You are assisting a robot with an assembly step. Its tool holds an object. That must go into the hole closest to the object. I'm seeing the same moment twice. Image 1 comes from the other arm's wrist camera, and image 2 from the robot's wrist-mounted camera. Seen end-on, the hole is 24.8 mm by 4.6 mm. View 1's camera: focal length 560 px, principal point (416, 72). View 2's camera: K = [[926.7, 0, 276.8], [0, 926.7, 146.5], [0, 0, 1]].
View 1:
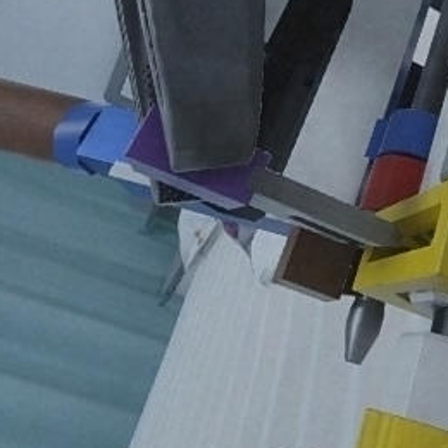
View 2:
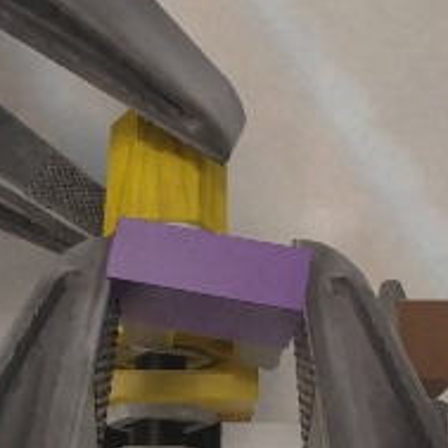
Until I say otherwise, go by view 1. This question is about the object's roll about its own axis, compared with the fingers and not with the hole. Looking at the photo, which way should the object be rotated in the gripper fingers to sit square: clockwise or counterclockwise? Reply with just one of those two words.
counterclockwise

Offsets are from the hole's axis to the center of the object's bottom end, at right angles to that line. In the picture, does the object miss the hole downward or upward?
It misses downward in the picture.

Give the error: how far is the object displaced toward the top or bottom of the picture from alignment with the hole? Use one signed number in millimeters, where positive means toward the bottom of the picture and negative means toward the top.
+2 mm

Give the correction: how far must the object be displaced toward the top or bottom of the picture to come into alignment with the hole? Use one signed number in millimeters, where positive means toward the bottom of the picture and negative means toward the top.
-2 mm

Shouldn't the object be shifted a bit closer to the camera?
Yes

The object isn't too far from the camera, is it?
Yes, it is.

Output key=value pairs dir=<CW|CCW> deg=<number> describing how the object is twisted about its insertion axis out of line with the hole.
dir=CW deg=9.7

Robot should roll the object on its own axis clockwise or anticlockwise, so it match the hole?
anticlockwise
